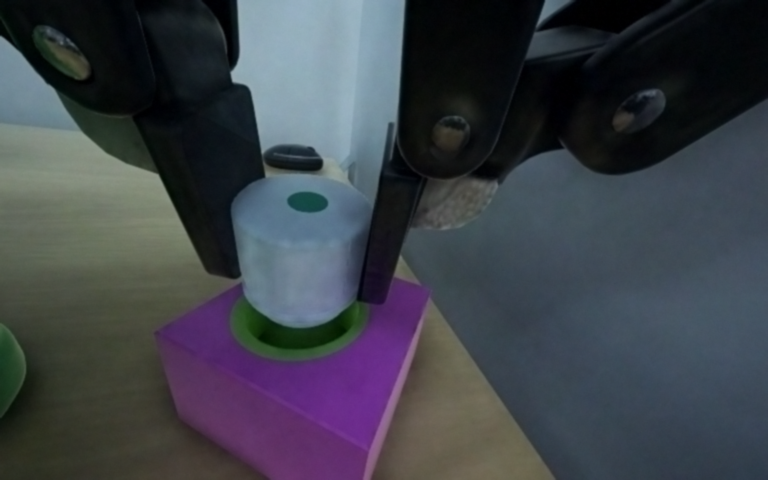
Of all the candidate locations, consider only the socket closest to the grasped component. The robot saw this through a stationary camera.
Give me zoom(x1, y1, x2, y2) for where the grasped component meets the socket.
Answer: zoom(180, 140, 450, 410)
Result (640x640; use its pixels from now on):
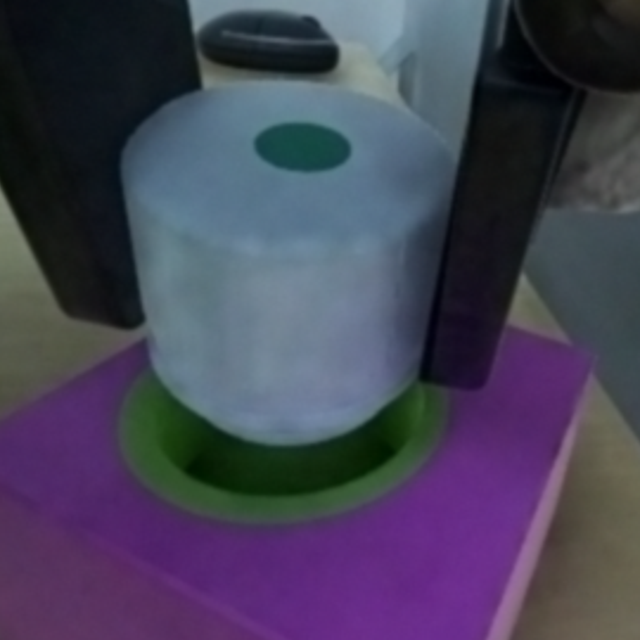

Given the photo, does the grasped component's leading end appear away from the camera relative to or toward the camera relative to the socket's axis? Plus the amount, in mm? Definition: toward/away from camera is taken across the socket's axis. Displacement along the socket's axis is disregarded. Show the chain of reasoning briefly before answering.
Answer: Lower end at (298, 352), socket at (296, 393)
Gap along the axis ≈ 5.7 mm
Pushed straight in, it lands at (298, 390)
Its miss has a component of 2.9 px away from the camera
Scale that way ≈ 5.27 px/mm
Offset = 2.9 / 5.27 = 0.6 mm
Answer: 0.6 mm away

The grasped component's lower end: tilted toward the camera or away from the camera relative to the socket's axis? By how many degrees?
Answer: 13 deg away
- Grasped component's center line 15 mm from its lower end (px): (301, 258)
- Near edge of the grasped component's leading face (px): (297, 446)
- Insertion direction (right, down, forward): [-0.14, 0.90, 0.41]
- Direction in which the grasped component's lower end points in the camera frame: [-0.20, 0.78, 0.60]
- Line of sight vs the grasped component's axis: 41 deg
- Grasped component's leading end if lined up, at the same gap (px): (297, 355)
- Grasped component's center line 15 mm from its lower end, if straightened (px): (301, 240)
